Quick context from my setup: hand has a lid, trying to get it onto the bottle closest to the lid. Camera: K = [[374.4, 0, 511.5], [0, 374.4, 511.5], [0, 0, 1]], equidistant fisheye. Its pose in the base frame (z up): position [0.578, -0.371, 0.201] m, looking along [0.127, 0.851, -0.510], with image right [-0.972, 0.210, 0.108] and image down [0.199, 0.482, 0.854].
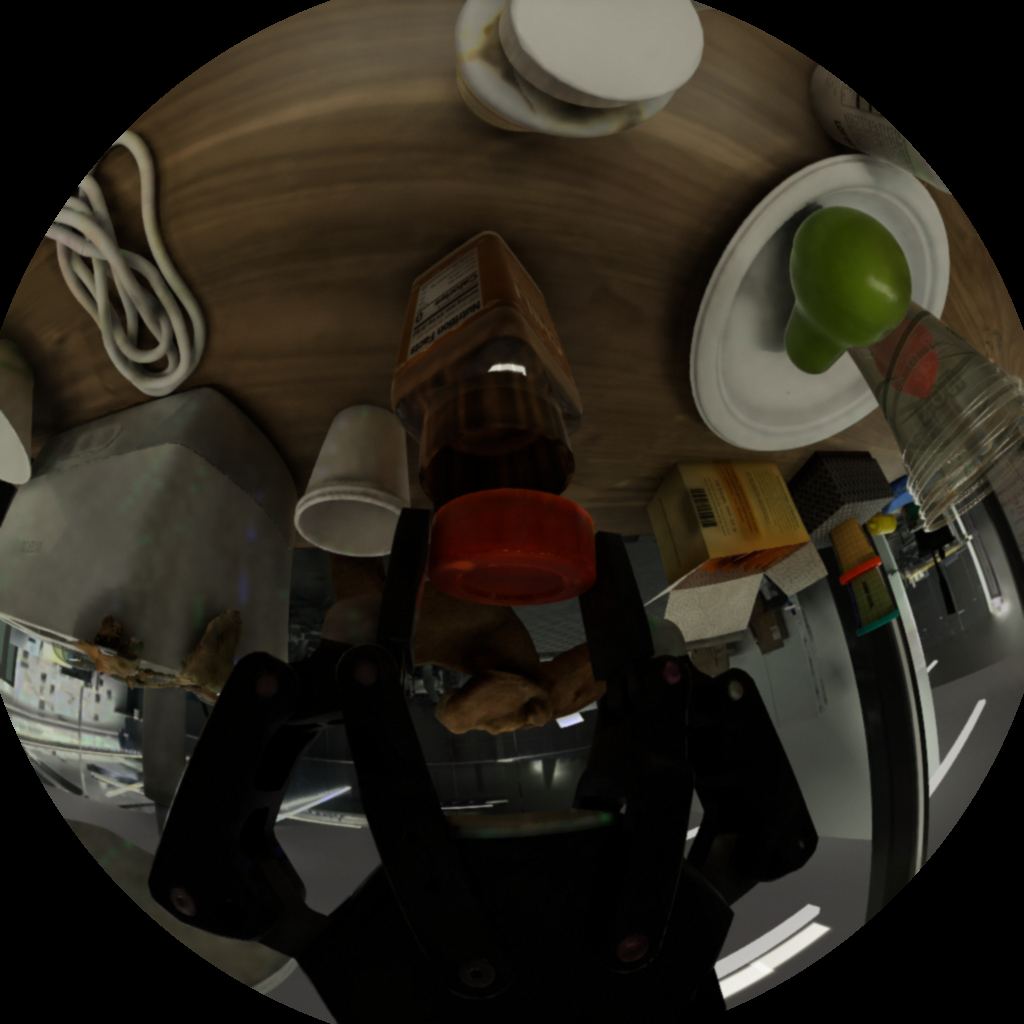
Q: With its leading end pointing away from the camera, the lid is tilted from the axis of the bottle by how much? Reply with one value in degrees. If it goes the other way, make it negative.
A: -1

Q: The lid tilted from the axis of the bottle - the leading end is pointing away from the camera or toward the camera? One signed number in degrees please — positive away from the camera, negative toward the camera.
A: -1
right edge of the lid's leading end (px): [593, 531]
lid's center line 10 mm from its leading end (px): [512, 566]
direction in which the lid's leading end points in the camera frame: [0.02, -0.87, 0.49]

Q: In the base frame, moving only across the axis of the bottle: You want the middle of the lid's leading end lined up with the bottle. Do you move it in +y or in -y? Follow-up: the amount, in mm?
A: -y, 19.1 mm

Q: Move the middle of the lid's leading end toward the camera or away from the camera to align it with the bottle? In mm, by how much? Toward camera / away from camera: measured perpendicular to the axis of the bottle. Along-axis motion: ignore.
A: toward, 19.0 mm

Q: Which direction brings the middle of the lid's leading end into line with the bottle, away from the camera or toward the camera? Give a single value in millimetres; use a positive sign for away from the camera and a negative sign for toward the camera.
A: -19.0
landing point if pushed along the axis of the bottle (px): [511, 517]

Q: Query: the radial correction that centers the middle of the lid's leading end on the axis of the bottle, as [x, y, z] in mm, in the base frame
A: [-1.0, -19.1, 0.0]

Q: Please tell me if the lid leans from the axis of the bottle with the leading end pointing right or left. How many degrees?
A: right, 7°

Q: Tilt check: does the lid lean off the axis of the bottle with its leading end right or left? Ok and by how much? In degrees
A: right, 7°
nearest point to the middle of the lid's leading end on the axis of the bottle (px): [499, 494]

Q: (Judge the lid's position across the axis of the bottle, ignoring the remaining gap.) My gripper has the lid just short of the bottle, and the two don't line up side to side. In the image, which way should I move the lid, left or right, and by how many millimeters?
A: Left, 2.2 mm
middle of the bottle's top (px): [497, 478]
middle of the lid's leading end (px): [512, 532]

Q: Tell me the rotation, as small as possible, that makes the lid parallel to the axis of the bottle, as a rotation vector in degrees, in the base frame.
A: [0, -7, 0]
